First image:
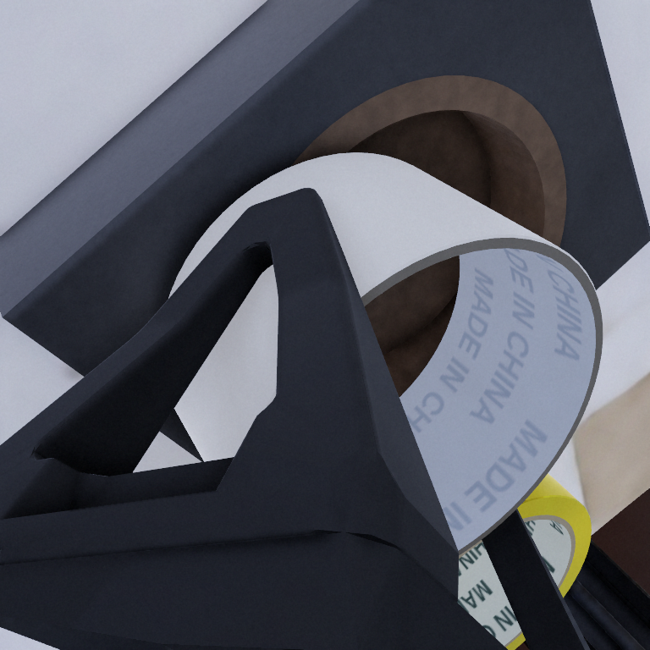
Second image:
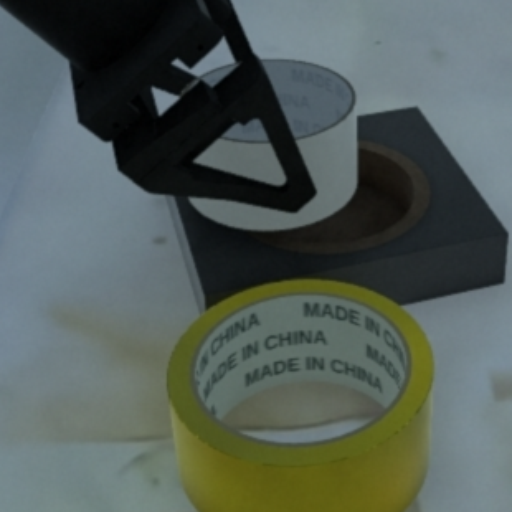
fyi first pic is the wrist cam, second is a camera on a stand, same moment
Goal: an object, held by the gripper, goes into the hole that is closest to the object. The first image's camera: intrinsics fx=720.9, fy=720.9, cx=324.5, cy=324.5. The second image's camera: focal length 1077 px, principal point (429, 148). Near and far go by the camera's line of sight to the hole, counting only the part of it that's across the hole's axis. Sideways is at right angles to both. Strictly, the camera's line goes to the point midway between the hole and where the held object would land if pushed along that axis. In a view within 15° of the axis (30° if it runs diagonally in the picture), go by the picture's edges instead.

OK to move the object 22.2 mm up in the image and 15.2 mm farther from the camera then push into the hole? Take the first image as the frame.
Yes. It's already straight, so go ahead.
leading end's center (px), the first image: (327, 321)
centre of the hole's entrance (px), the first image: (416, 276)
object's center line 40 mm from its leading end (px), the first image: (425, 419)
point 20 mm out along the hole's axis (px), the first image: (465, 314)
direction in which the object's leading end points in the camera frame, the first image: [-0.47, -0.48, 0.74]
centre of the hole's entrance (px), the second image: (328, 191)
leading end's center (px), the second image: (272, 181)
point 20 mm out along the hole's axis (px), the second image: (327, 155)
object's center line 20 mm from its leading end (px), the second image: (270, 145)
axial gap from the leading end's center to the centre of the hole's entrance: 3.0 mm
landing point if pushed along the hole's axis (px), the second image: (272, 186)
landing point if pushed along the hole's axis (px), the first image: (321, 314)
